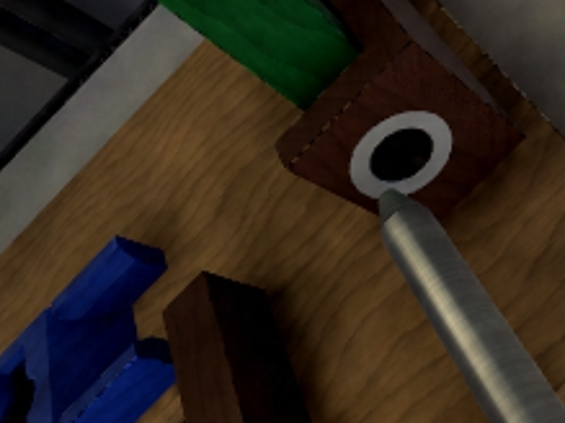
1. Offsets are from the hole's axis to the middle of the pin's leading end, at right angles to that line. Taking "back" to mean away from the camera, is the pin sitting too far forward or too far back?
too far forward
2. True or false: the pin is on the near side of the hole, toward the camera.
True
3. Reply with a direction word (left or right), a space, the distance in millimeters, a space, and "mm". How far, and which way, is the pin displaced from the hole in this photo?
left 6.0 mm
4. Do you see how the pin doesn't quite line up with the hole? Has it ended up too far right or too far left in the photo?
It's ended up too far left.
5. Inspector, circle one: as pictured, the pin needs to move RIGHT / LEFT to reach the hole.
Right
